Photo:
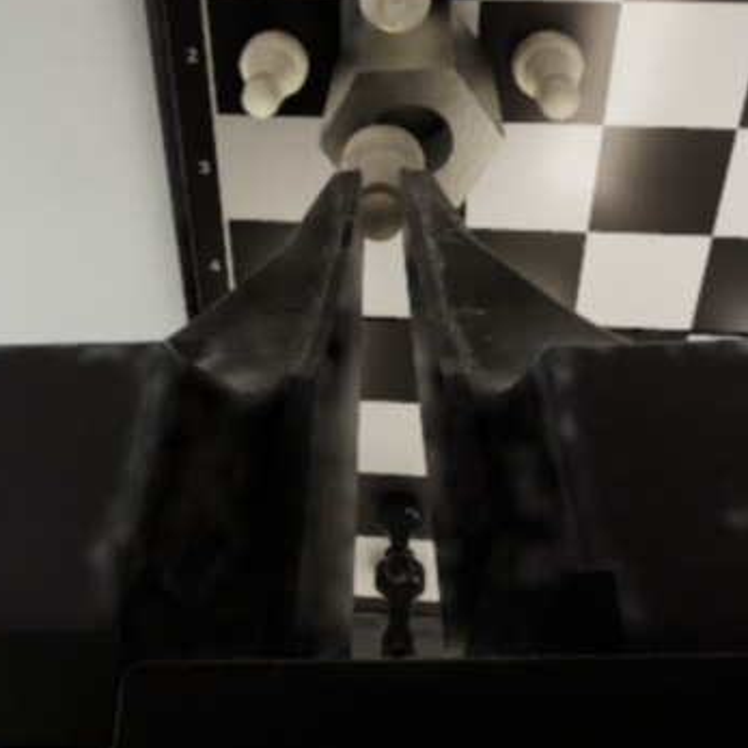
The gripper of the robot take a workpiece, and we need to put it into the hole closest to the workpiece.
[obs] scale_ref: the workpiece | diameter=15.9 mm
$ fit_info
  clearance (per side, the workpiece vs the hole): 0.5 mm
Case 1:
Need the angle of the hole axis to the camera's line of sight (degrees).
30
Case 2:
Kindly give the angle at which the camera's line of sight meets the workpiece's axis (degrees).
30
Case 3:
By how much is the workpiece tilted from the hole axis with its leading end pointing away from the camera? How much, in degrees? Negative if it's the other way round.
1
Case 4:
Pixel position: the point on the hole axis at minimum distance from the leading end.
(410, 149)
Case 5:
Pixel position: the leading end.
(383, 159)
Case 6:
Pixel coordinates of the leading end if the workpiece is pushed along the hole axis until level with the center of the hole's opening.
(383, 152)
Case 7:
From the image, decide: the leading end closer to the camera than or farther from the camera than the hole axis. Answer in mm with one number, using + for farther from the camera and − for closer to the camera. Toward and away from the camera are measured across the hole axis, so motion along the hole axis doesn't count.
2.7
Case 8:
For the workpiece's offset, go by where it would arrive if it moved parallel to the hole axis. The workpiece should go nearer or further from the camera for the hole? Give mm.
Nearer, 2.7 mm.
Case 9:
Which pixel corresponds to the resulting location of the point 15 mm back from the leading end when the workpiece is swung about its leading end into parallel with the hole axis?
(379, 202)
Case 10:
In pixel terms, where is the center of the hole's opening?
(410, 142)
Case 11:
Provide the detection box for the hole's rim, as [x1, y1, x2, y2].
[367, 104, 453, 178]
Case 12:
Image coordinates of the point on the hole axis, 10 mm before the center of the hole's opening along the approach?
(409, 169)
